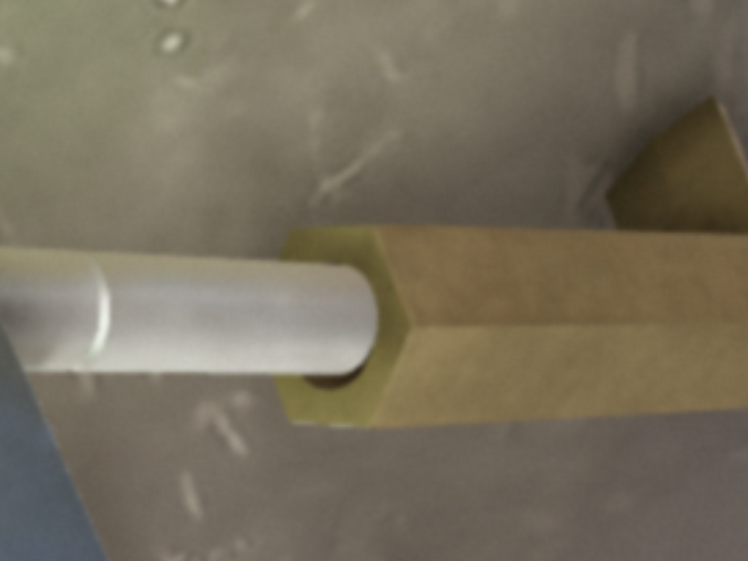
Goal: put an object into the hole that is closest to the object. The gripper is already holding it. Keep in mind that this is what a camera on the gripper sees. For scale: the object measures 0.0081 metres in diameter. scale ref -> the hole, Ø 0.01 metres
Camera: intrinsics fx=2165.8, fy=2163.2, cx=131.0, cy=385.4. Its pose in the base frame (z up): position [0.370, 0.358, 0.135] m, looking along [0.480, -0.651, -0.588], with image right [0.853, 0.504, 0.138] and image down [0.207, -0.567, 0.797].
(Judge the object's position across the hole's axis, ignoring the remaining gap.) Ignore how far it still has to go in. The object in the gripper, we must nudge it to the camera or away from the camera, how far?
Away from the camera, 6 mm.
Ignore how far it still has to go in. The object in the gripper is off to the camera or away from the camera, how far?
To the camera, 6 mm.
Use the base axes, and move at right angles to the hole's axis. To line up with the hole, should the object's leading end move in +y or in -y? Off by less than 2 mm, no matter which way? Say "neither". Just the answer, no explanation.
-y
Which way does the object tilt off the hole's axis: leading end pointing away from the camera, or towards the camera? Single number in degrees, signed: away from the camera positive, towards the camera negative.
-1
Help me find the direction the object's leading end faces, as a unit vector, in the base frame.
[0.97, 0.00, -0.25]
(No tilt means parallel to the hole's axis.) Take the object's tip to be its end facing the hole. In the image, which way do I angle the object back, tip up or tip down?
Tip up
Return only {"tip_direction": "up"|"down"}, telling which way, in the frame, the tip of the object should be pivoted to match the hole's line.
{"tip_direction": "up"}
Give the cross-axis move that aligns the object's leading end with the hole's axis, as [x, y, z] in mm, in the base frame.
[-0.9, -5.4, -3.1]
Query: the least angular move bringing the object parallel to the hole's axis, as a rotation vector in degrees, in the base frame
[0, 2, 0]
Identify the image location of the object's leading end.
(346, 319)
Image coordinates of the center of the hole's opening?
(328, 325)
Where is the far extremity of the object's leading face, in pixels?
(309, 320)
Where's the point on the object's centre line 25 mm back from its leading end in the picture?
(71, 311)
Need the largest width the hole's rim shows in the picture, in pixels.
128 px
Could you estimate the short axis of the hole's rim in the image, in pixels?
90 px
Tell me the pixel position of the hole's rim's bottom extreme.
(329, 390)
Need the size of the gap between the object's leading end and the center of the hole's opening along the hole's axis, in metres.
0.004 m
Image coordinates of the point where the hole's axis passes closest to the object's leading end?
(288, 326)
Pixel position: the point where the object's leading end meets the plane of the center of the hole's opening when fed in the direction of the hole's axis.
(387, 319)
